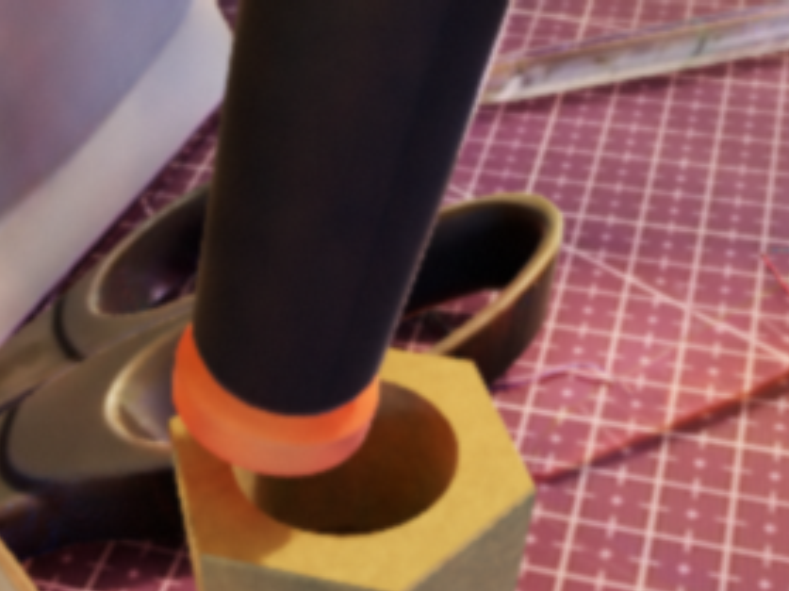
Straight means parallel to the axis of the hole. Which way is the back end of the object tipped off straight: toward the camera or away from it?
The back end is tipped toward the camera.
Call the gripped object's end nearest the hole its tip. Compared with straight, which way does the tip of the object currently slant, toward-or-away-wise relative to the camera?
Away from the camera
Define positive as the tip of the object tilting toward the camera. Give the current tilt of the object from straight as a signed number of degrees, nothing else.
-3
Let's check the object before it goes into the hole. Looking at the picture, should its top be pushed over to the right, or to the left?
Left
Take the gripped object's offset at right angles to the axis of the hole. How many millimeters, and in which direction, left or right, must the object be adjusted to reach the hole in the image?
6.8 mm, right
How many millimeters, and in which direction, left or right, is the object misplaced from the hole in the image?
6.8 mm, left
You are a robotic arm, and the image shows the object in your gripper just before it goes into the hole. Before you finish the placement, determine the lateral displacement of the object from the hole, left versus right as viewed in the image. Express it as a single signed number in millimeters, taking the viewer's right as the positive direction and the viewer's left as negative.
-6.8 mm
